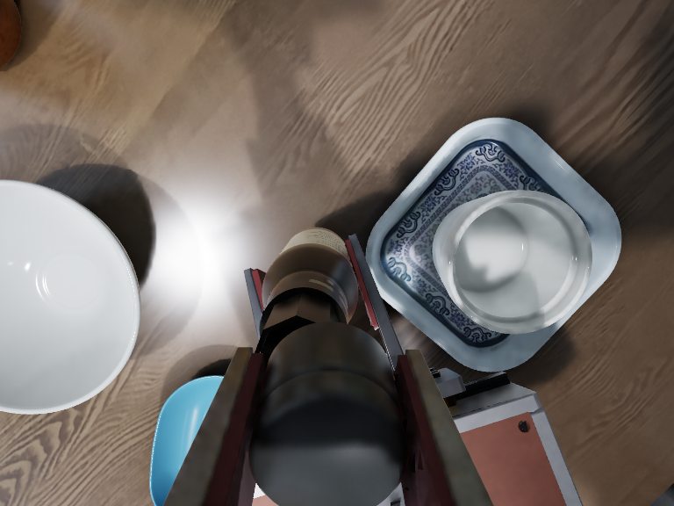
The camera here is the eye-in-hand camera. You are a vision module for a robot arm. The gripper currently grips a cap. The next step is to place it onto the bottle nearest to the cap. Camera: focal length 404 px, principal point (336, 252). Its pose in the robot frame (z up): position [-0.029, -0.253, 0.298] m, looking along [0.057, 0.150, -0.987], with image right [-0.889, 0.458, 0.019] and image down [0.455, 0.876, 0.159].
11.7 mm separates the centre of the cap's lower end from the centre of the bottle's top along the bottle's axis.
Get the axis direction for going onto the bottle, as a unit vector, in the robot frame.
[0.00, 0.00, -1.00]

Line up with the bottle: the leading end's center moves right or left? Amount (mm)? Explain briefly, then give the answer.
Leading end at (328, 378), bottle at (298, 360)
Gap along the axis ≈ 11.7 mm
Pushed straight on, it lands at (328, 358)
Its miss has a component of 30.3 px right
Scale that way ≈ 3.61 px/mm
Offset = 30.3 / 3.61 = 8.4 mm
So: Left, 8.4 mm

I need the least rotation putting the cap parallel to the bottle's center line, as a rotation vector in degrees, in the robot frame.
[7, -3, 0]

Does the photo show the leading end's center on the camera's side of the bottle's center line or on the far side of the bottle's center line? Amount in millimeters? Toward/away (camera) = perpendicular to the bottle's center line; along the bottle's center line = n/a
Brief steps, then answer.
Leading end at (328, 378), bottle at (298, 360)
Gap along the axis ≈ 11.7 mm
Pushed straight on, it lands at (328, 358)
Its miss has a component of 3.9 px towards the camera
Scale that way ≈ 3.42 px/mm
Offset = 3.9 / 3.42 = 1.1 mm
So: Camera's side, 1.1 mm

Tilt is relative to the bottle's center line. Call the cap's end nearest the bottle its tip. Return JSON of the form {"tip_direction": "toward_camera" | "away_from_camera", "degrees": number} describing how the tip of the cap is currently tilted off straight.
{"tip_direction": "toward_camera", "degrees": 8}

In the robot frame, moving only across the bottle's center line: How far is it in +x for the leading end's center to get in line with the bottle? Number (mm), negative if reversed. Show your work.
Move right ≈ -8.4 mm, along [-0.84, 0.54, 0.00]
Move away from the camera ≈ 1.1 mm, along [0.54, 0.84, 0.00]
x: -8.4 × -0.84 + 1.1 × 0.54 = 7.6 mm
So: +7.6
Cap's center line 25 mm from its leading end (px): (329, 456)
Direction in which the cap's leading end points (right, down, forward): [-0.02, -0.29, 0.96]
